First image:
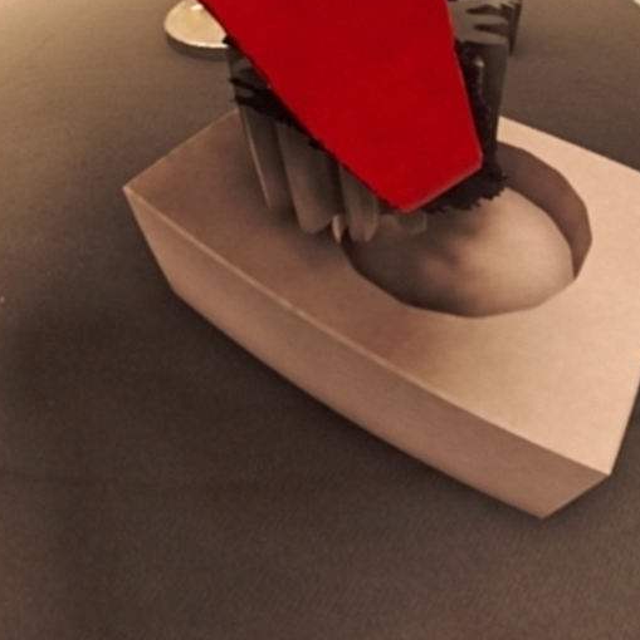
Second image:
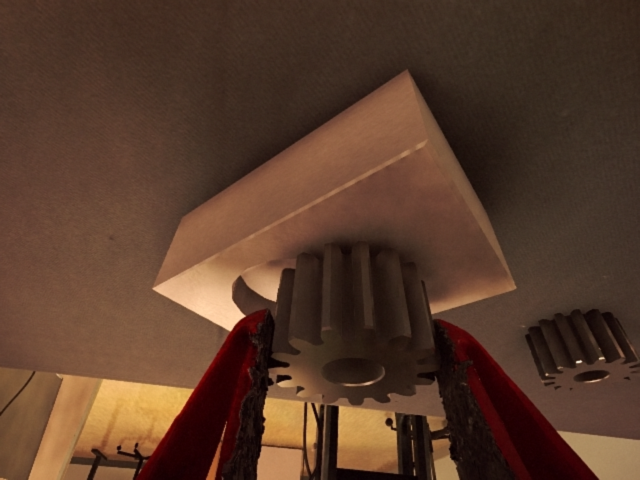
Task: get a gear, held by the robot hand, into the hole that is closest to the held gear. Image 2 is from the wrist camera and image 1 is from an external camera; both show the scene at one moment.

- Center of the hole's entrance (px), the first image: (464,206)
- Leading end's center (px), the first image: (374,154)
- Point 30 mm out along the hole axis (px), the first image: (492,38)
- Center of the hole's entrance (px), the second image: (299,301)
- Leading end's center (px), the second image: (350,290)
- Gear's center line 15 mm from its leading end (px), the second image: (351,335)
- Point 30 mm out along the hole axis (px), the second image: (291,397)
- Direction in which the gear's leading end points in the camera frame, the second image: [0.04, -0.71, 0.71]
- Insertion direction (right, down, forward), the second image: [0.04, -0.74, 0.67]
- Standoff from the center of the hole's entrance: 2.5 mm
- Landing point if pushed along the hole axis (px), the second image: (350,283)
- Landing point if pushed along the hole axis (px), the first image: (374,165)
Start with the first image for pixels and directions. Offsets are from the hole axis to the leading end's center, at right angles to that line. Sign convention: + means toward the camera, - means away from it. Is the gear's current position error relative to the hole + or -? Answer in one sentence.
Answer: The error is -.
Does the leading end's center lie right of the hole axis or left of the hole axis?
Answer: Left
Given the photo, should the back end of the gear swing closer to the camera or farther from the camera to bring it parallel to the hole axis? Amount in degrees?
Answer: 1° farther
